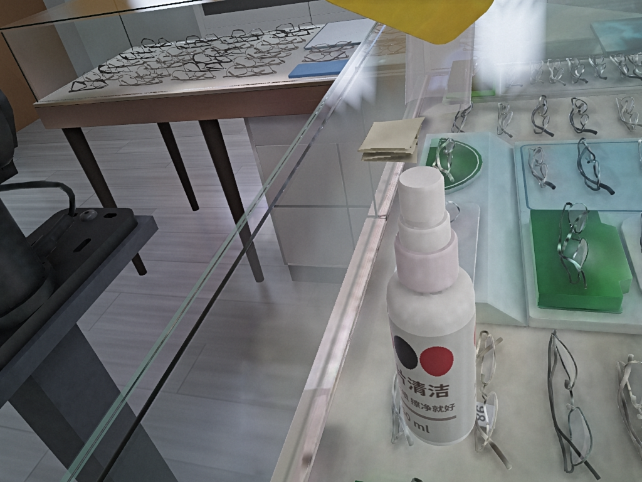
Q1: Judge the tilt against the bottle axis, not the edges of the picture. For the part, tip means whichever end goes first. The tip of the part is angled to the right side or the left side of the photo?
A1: It is angled to the left side.
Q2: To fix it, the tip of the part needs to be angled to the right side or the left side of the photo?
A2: It needs to be angled to the right side.
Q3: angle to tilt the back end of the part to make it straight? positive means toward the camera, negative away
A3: +7°
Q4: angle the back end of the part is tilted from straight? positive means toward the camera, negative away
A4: -7°
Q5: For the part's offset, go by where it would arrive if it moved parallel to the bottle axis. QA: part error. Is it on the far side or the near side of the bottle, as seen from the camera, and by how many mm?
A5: Far side, 2 mm
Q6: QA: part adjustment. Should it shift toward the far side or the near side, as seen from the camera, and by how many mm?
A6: Near side, 2 mm
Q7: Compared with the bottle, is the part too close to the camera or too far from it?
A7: Too far
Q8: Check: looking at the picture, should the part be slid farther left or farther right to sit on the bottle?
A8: Farther left
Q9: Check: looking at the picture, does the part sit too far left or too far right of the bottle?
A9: Too far right
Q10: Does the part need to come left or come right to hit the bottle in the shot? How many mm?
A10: Left, 6 mm
